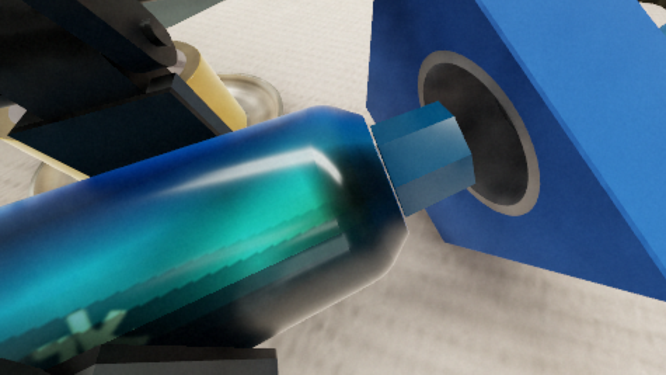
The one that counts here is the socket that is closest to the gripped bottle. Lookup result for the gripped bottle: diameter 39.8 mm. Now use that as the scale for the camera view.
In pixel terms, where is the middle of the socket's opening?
(466, 137)

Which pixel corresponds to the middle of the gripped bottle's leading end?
(452, 144)

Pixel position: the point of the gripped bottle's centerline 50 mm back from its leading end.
(231, 238)

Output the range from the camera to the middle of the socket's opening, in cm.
7.5 cm

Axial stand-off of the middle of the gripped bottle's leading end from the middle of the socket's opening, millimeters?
7 mm

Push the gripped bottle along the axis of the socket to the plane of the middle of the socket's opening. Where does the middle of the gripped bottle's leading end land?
(472, 132)

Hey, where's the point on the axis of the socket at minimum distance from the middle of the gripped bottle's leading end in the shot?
(447, 148)

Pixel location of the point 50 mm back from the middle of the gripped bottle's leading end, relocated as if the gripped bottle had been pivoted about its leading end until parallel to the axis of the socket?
(226, 278)

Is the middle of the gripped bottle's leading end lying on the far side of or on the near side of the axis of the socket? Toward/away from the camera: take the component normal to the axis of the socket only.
Near side

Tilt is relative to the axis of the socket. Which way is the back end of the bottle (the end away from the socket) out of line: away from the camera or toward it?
Away from the camera

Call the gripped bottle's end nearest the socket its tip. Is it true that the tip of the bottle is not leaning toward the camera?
No

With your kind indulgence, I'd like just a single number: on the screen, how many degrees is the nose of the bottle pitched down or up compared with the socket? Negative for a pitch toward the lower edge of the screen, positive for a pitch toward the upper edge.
-7°

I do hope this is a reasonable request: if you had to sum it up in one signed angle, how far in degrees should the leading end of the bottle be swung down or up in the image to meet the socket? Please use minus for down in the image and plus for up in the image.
+7°

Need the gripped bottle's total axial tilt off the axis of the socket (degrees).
11°
